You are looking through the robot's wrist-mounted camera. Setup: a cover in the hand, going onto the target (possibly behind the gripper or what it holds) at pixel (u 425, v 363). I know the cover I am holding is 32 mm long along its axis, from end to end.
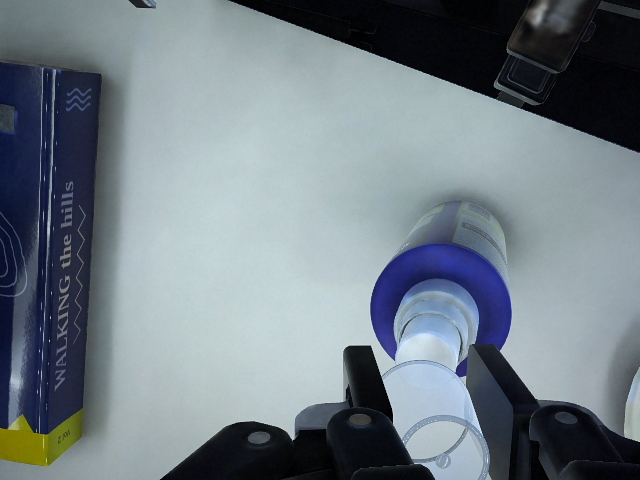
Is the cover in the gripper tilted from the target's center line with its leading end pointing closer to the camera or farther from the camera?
farther
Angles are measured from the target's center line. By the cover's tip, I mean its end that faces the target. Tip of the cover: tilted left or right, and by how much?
Left by 13°
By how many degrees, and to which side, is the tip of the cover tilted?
13° to the left
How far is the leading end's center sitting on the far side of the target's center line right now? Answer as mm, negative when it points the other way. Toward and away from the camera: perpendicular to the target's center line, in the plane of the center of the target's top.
+1.7
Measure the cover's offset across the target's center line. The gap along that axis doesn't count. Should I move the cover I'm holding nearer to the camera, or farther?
I should move it nearer.
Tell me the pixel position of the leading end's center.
[419, 411]
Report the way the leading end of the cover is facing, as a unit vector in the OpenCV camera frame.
[-0.01, -0.07, 1.00]
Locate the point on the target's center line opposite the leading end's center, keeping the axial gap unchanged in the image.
[414, 402]
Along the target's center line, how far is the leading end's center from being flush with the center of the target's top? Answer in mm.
28.3 mm
